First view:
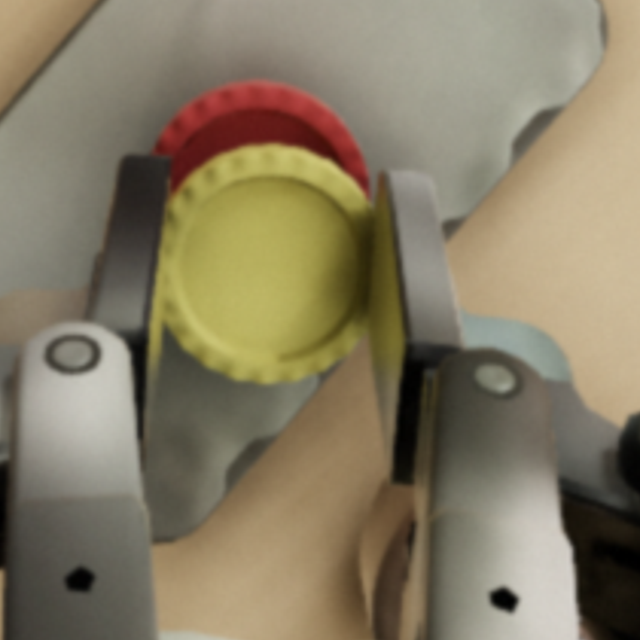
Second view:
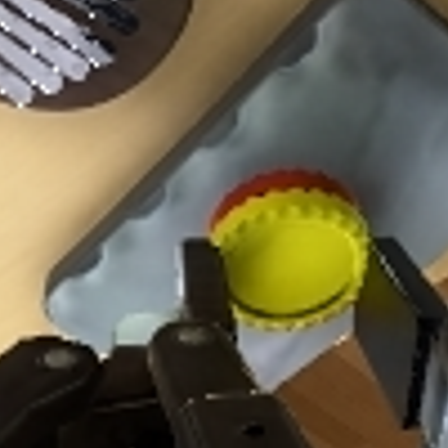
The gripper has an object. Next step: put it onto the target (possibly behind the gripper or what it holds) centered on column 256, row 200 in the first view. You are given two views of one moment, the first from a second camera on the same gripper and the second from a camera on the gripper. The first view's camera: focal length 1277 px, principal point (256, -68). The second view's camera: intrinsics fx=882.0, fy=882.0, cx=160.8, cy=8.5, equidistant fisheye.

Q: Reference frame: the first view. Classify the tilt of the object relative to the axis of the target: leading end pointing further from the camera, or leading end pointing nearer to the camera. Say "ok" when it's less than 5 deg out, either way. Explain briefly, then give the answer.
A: If it were straight, the object would be seen about 18° from end-on
It's seen about 18° from end-on
Its rear end leans 18 - 18 = 0°
=> ok
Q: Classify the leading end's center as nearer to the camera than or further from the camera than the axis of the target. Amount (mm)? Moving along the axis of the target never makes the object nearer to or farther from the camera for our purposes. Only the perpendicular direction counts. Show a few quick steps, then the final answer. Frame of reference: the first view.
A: The first view: leading end at (268, 256), target at (256, 200)
The second view: leading end at (287, 251), target at (293, 278)
Let g be the gap along the axis, d the offset away from the first view's camera, and s the offset to the right in the first view
s ≈ 0.8 mm
In the first view it looks 7.7 mm out along the axis: 0.26 g + 0.97 d - 0.01 s = 7.7
In the second view it looks -5.3 mm out along the axis: 0.71 g - 0.7 d - 0.05 s = -5.3
Solving: g = 0.3 mm, d = 7.9 mm
=> 7.9 mm further
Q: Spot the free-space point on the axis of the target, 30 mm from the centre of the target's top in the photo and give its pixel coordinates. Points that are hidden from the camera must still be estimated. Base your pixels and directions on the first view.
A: (263, 269)
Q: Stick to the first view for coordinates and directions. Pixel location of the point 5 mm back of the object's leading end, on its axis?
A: (269, 267)
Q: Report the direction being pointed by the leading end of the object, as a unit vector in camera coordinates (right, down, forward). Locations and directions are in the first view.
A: [-0.02, -0.07, 1.00]
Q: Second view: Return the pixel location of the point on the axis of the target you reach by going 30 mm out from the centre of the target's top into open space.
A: (315, 396)
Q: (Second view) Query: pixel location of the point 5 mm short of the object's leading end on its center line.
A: (291, 269)
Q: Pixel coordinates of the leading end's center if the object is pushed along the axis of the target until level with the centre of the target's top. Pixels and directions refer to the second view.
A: (287, 250)
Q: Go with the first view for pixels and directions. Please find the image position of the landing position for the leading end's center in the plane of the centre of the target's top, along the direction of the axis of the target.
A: (268, 255)
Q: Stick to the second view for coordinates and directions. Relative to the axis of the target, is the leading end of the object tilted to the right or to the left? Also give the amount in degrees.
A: 1 deg left
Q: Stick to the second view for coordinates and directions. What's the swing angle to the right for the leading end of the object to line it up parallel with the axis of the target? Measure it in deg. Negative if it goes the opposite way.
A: 1
